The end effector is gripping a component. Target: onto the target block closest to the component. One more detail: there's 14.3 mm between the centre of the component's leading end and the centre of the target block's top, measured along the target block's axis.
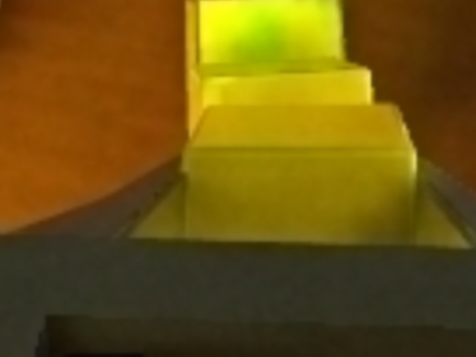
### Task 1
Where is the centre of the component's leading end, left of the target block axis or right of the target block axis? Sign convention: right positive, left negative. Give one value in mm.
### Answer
-0.6
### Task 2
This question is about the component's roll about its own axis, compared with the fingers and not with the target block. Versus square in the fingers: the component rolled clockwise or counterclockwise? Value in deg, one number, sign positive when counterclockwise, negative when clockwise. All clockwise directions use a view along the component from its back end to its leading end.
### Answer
1
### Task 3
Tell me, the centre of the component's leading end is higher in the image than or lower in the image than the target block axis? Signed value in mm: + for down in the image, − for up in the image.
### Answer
2.3
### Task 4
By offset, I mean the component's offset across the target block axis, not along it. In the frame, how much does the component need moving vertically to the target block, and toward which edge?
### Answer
2.3 mm, toward the top edge
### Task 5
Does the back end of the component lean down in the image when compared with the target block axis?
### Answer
Yes
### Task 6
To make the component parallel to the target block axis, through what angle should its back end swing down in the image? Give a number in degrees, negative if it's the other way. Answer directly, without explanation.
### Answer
-5
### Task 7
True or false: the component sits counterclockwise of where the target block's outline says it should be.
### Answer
False.
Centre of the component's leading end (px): x=302, y=203
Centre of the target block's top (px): x=291, y=171
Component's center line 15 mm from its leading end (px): x=301, y=235
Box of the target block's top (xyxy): [199, 64, 384, 286]
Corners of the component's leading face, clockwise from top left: x=204, y=102, x=400, y=102, x=403, y=309, x=200, y=308
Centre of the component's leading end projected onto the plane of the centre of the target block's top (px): x=287, y=186
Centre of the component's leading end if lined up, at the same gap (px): x=306, y=187
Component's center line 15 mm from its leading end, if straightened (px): x=320, y=225
